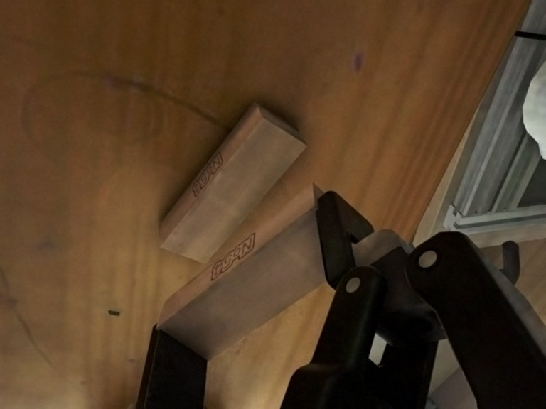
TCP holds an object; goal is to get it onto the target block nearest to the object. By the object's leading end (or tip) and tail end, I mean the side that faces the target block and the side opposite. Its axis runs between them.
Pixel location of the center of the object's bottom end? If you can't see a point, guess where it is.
[256, 266]

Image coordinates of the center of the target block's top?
[231, 197]

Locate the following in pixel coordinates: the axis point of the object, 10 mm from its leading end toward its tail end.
[255, 285]

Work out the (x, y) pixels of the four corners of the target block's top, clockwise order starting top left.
[263, 115], [309, 145], [205, 264], [158, 247]

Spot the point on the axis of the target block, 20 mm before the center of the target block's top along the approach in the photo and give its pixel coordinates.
[240, 228]

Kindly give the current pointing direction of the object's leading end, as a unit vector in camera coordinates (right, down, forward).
[0.03, -0.52, 0.85]

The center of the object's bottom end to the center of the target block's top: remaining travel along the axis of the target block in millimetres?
42.3 mm

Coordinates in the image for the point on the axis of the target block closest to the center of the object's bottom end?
[251, 268]

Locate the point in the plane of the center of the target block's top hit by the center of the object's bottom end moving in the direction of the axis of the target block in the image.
[235, 196]

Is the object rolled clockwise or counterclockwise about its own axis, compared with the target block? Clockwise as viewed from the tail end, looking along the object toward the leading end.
clockwise

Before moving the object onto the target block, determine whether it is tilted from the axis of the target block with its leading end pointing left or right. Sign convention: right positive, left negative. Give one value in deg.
+14

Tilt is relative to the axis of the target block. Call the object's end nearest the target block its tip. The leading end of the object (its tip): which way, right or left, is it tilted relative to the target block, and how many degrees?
Right, 14°

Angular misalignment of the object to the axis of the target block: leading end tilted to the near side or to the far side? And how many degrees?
10 degrees to the far side

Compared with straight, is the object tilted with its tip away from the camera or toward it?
It's tilted with its tip away from the camera.

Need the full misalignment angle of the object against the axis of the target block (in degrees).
17
